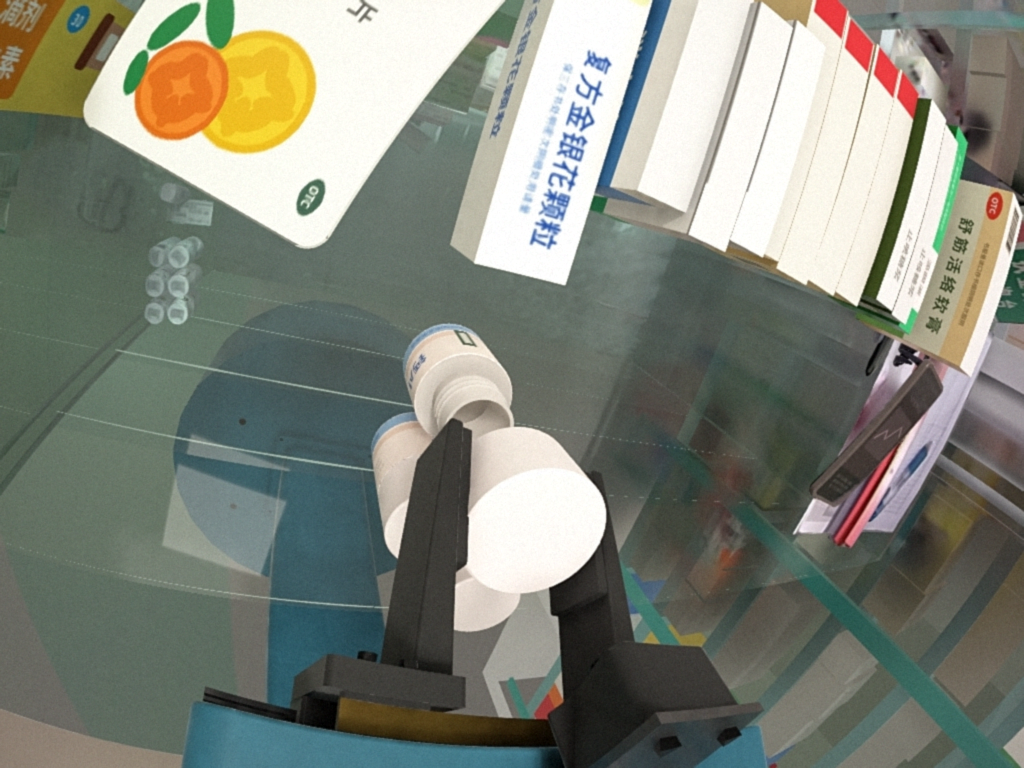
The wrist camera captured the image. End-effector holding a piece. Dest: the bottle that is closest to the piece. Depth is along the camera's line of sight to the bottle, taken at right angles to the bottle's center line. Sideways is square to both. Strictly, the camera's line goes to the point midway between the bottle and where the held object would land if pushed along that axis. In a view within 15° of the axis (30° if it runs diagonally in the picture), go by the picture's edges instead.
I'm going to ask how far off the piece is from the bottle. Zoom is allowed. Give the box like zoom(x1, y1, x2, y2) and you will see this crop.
zoom(350, 340, 620, 610)
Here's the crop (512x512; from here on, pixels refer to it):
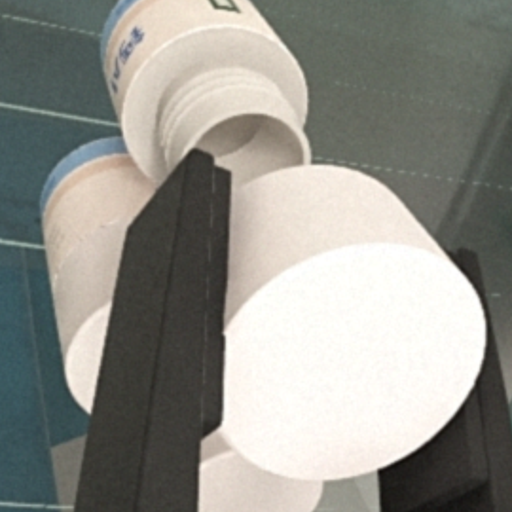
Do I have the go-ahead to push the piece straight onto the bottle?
Not yet. Tilt the piece's back end 6° farther from the camera, pivoting on its leading end. Then slide it straight on.
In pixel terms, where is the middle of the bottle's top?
(245, 168)
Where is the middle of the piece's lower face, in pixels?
(300, 279)
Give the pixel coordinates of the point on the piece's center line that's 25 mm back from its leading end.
(350, 369)
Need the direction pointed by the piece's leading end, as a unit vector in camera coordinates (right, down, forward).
[-0.28, -0.32, 0.90]
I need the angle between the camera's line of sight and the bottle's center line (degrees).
33°
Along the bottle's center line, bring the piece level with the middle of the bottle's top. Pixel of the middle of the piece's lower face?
(243, 172)
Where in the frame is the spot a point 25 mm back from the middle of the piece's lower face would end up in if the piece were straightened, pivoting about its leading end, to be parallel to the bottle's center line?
(355, 381)
